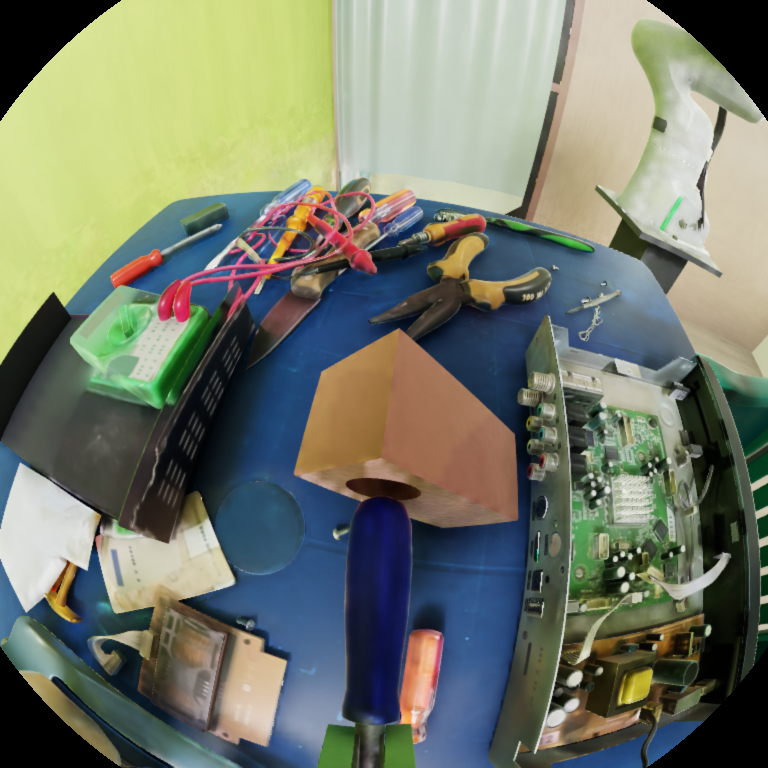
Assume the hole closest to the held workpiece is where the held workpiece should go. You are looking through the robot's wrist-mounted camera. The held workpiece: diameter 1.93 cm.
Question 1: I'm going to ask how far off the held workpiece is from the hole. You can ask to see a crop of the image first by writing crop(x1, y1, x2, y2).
crop(250, 440, 520, 710)
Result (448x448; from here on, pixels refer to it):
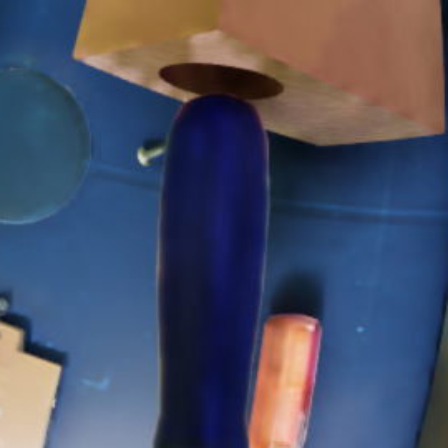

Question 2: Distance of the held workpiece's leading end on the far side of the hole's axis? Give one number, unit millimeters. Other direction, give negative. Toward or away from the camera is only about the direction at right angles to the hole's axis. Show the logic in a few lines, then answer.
Leading end at (219, 99), hole at (220, 83)
Gap along the axis ≈ 2.4 mm
Pushed straight in, it lands at (221, 87)
Its miss has a component of 3.8 px to the far side
Scale that way ≈ 1.33 px/mm
Offset = 3.8 / 1.33 = 2.9 mm
=> 2.9

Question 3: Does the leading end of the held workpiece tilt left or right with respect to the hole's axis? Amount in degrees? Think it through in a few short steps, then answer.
Leading end at (219, 99)
50 mm back along its center line: (205, 361)
If it were straight, that would be at (182, 352)
The difference has a component of 23.1 px right
At about 5.92 px/mm, that's 23.1 / 5.92 = 3.9 mm
Its rear end leans asin(3.9 / 50) = 4° that way, so its leading end points left
=> left, 4°

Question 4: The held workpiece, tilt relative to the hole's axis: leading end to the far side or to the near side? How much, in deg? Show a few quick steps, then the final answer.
If it were straight, the held workpiece would be seen about 76° from end-on
It's seen about 68° from end-on
Its rear end leans 76 - 68 = 8° to the near side, so its leading end points to the far side
=> far side, 8°

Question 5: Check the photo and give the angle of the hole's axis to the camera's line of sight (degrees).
75°

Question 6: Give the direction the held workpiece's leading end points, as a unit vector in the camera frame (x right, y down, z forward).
[0.04, -0.74, 0.68]

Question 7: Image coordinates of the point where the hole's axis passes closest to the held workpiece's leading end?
(219, 95)

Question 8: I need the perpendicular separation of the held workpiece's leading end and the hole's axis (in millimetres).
2.8 mm
